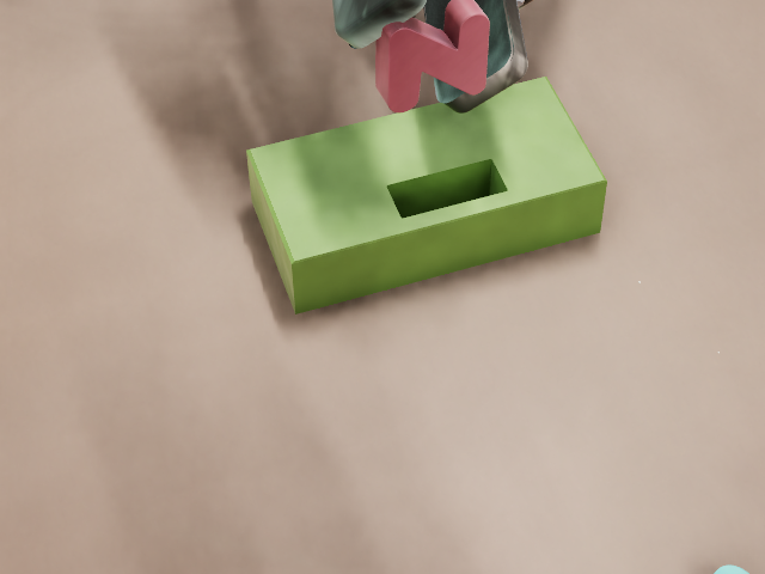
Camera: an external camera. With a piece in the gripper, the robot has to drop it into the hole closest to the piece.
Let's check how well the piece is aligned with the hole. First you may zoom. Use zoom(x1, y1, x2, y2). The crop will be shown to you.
zoom(280, 0, 580, 300)
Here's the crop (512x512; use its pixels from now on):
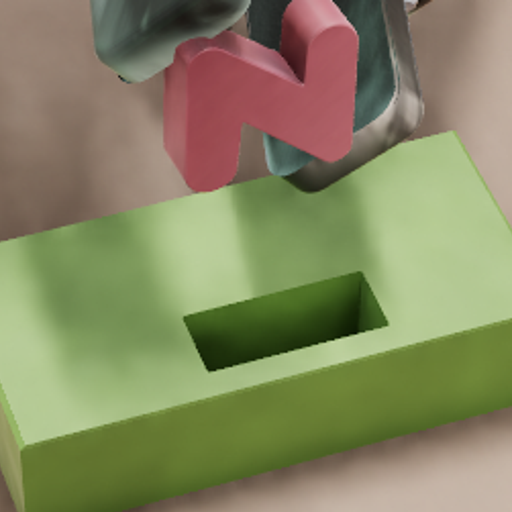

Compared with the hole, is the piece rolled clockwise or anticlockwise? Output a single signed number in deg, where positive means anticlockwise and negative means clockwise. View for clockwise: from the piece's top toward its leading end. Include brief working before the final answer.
Across its leading end, its midline runs from (178, 180) to (334, 146)
Matched to the hole, that would run from (176, 178) to (336, 148)
So it's rolled about 2° anticlockwise
=> +2

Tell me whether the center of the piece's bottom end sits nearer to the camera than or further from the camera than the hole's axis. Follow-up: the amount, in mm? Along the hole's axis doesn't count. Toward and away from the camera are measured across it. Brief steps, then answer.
Leading end at (257, 163), hole at (285, 321)
Gap along the axis ≈ 24.8 mm
Pushed straight in, it lands at (254, 291)
Its miss has a component of 29.0 px further from the camera
Scale that way ≈ 5.25 px/mm
Offset = 29.0 / 5.25 = 5.5 mm
=> 5.5 mm further

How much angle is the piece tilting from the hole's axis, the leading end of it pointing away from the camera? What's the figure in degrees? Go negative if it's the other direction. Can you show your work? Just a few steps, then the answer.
If it were straight, the piece would be seen about 46° from end-on
It's seen about 55° from end-on
Its top leans 55 - 46 = 9° further from the camera, so its leading end points nearer to the camera
=> -9

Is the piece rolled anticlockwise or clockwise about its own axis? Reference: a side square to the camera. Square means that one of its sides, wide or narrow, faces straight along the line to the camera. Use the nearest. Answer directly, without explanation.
Anticlockwise

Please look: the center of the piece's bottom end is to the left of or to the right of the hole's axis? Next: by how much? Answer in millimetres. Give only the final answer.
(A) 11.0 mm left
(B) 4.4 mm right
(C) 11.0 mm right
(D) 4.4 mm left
D

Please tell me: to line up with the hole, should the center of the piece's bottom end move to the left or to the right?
Right
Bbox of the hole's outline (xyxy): [181, 270, 390, 373]
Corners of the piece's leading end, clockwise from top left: (166, 162), (322, 130), (347, 164), (189, 197)
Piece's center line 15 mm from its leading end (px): (261, 68)
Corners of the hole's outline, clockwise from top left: (181, 316), (361, 270), (390, 325), (207, 373)
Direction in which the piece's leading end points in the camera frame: [-0.02, 0.74, 0.67]
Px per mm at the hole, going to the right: 7.2
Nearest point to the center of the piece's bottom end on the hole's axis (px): (289, 193)
